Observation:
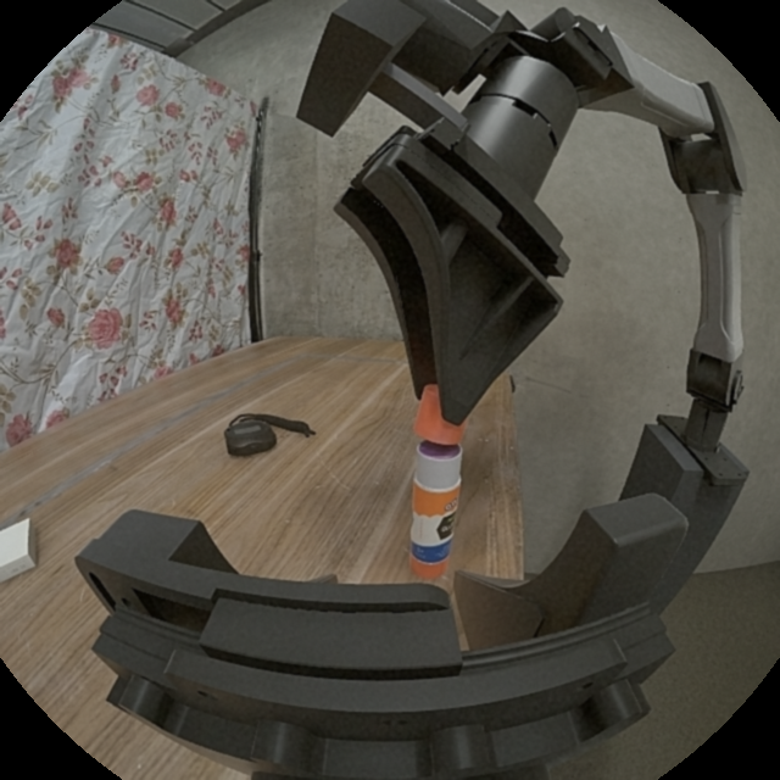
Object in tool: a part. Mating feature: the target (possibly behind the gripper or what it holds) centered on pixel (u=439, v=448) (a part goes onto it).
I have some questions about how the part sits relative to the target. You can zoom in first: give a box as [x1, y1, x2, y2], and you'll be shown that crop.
[390, 370, 520, 500]
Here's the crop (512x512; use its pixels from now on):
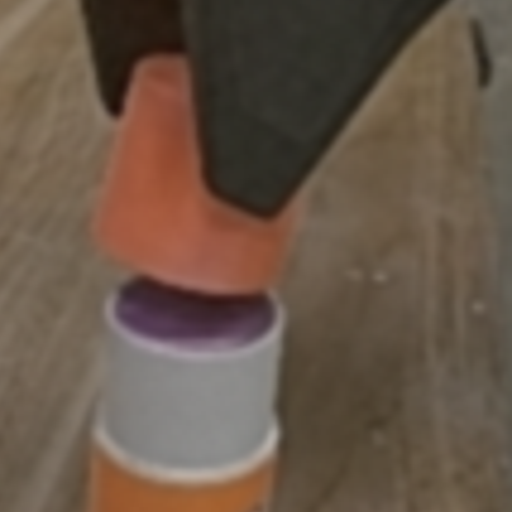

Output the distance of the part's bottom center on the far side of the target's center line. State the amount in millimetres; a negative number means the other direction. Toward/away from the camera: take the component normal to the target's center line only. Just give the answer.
7.5

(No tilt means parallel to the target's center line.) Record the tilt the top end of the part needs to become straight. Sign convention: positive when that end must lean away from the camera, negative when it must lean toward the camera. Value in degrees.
-6°

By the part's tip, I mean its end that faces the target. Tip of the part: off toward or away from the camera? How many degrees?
Toward, 6°
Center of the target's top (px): (195, 307)
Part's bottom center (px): (185, 251)
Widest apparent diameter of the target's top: 180 px
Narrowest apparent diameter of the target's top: 90 px
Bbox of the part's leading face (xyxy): [92, 211, 278, 295]
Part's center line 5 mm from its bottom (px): (194, 218)
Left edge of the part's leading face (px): (92, 227)
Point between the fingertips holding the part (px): (184, 164)
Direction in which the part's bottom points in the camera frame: [-0.21, 0.94, 0.26]
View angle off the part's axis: 69°
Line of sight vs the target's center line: 60°
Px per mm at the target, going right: 7.3
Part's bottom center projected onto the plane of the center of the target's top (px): (183, 280)
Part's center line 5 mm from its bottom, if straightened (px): (187, 218)
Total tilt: 13°
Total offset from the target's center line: 7.7 mm
